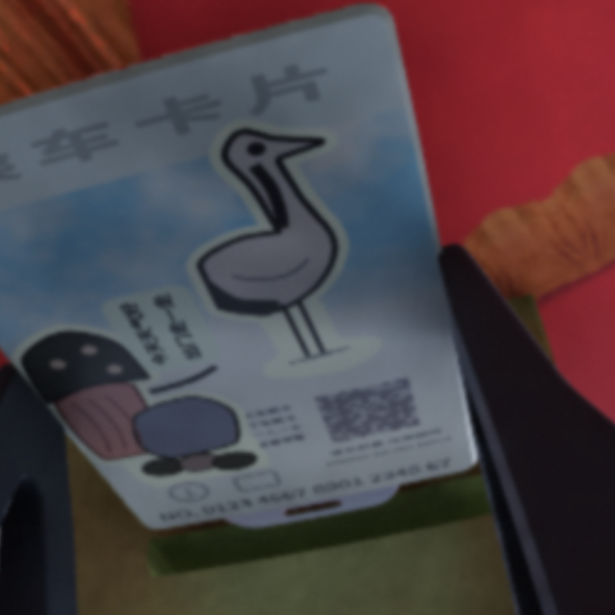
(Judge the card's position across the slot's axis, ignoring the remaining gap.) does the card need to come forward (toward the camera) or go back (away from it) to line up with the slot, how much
forward, 2.4 mm
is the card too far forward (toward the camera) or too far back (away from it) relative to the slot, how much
too far back, 2.4 mm
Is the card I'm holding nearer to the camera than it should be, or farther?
It's farther than it should be.
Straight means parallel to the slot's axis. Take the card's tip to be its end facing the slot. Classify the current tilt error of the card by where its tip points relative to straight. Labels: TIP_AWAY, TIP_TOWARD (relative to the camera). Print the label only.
TIP_AWAY
